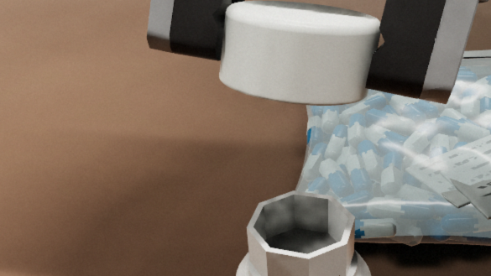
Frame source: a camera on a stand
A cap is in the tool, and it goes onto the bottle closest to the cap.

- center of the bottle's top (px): (300, 222)
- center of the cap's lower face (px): (292, 84)
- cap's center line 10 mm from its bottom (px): (299, 34)
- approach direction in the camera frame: [0.14, 0.80, 0.58]
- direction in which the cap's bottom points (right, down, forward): [-0.07, 0.91, 0.41]
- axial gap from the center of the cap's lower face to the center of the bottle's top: 33 mm
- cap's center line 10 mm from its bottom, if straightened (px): (290, 37)
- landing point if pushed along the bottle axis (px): (296, 213)
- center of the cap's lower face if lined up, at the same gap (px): (296, 92)
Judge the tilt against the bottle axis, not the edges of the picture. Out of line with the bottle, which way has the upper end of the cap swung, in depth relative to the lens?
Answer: Away from the lens
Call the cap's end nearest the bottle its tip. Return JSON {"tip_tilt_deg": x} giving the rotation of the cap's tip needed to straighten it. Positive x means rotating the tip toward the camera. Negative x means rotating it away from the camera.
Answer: {"tip_tilt_deg": -13.1}
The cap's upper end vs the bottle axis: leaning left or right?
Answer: right
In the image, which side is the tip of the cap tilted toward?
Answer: Left
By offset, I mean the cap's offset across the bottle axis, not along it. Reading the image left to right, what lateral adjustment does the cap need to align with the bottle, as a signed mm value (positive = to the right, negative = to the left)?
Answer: +1 mm
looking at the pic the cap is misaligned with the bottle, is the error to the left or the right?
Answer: to the left
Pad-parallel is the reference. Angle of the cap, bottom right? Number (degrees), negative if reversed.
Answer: 2.0
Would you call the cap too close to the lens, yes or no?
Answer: No
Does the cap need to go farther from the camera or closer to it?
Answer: Closer to the camera, by 3 mm.
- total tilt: 16.6°
